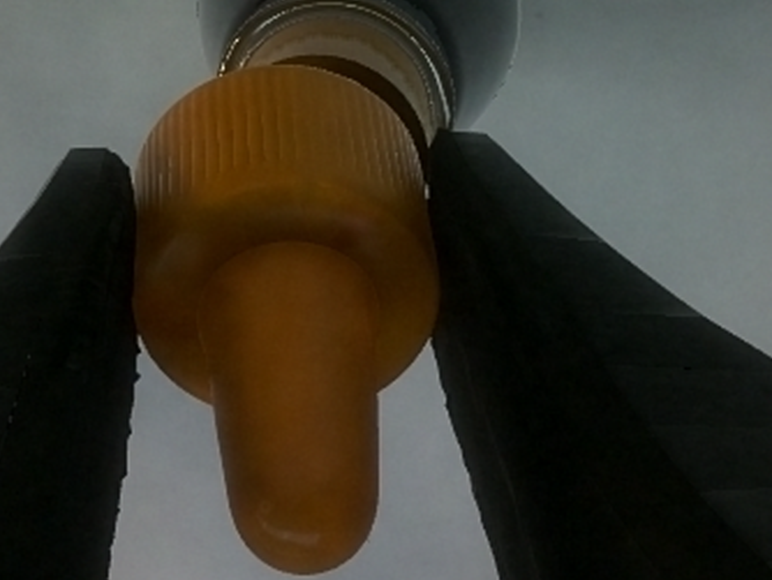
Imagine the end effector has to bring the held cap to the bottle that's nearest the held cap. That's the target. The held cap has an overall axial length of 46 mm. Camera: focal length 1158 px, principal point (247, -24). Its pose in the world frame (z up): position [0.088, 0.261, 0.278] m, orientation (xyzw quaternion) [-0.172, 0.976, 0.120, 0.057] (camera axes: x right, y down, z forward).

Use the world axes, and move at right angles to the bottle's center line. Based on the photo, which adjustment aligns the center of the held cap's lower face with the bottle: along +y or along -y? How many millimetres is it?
2 mm -y

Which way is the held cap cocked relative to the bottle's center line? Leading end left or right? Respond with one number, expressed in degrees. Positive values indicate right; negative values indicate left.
-13

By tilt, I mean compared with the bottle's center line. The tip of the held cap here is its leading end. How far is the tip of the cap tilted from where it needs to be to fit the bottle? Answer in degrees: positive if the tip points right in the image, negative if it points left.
-13°

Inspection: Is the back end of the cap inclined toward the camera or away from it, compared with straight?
The back end is inclined 10° away from the camera.

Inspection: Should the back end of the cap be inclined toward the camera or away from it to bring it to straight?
The back end should be inclined 10° toward the camera.

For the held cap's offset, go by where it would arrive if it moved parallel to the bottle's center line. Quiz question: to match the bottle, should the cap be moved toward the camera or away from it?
Toward it

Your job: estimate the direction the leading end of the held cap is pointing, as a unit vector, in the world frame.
[0.24, -0.15, -0.96]
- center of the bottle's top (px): (319, 158)
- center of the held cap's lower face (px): (277, 185)
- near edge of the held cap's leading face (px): (317, 64)
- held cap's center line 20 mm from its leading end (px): (287, 310)
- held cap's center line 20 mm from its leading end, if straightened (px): (249, 268)
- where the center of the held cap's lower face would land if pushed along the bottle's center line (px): (285, 159)
